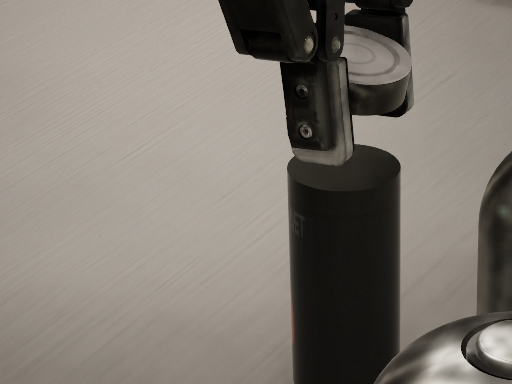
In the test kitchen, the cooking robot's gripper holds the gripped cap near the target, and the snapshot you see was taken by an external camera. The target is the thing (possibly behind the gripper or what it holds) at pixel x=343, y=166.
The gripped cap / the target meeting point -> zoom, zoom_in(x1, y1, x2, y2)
zoom_in(250, 0, 510, 260)
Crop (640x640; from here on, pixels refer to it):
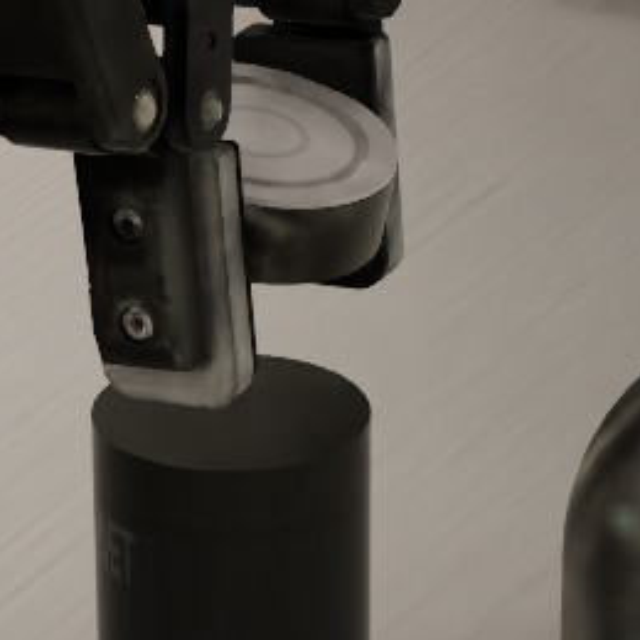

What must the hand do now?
Tilt the gripped cap's rear end 11 degrees left and 6 degrees farther from the camera, pivoting on its bottom. Move the gripped cap 0.002 m left and 0.001 m farther from the camera. Then slide it straight on.

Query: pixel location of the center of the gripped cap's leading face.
(240, 211)

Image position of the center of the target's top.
(230, 410)

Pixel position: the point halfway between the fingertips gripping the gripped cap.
(260, 342)

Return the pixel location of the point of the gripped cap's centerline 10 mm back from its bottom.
(252, 148)

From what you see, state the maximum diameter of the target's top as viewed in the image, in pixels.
279 px

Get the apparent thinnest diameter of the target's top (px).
116 px

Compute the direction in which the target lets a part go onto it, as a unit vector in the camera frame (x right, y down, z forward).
[0.03, 0.90, 0.43]

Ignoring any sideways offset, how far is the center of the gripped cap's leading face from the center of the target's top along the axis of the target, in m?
0.031 m

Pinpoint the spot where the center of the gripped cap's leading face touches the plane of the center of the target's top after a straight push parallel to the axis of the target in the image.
(242, 411)

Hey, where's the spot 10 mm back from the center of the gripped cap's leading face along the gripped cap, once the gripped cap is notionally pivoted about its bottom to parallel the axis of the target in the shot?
(239, 144)
